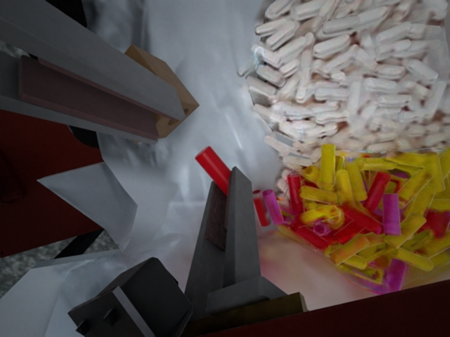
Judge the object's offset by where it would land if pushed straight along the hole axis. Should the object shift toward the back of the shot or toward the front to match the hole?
Toward the back

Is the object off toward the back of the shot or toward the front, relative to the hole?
Toward the front

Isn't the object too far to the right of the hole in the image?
No

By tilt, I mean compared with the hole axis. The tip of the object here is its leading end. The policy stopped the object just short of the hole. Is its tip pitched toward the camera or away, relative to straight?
Its tip is pitched toward the camera.

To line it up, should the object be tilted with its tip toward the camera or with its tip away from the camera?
Tilt it 11° with its tip away from the camera.
